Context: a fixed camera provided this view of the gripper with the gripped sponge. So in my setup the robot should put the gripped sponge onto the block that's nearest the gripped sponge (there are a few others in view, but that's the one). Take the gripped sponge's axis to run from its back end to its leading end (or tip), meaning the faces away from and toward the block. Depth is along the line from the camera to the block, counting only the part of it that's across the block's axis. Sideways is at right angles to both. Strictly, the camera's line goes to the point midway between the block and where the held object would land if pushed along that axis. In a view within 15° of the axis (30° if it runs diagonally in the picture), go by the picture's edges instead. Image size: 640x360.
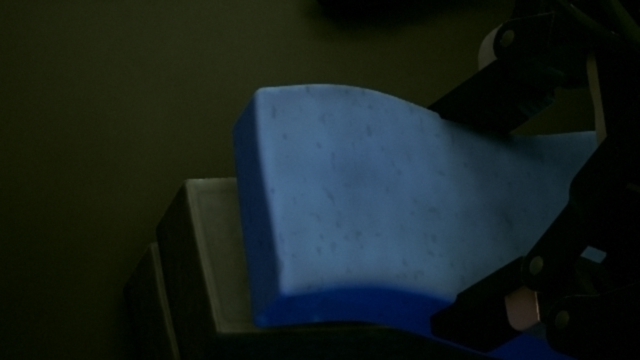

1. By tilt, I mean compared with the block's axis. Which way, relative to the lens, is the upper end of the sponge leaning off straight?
Away from the lens

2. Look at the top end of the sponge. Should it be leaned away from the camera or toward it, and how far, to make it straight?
Toward the camera, 2 degrees

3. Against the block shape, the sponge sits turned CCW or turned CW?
CW

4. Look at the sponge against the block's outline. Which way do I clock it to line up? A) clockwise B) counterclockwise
B

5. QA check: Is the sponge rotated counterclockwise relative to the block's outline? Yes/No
No

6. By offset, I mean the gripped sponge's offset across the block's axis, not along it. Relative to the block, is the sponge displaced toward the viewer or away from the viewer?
Toward the viewer

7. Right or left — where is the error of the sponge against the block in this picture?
Right

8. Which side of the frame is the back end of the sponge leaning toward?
Right

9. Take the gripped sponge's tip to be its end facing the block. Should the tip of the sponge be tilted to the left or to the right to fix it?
The tip should be tilted to the right.
